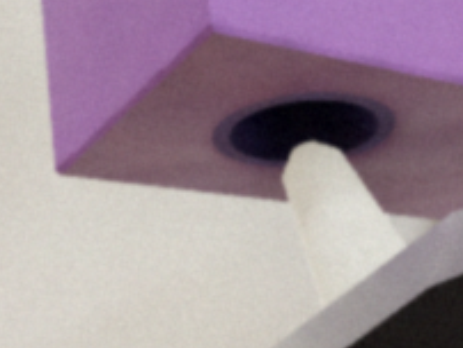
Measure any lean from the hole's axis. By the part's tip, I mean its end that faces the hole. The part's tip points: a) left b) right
a

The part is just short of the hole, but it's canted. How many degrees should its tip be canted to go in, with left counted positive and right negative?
-18°

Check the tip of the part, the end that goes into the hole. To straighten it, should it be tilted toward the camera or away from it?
Toward the camera

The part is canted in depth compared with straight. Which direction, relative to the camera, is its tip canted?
Away from the camera

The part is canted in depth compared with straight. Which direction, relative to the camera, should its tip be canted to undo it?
Toward the camera
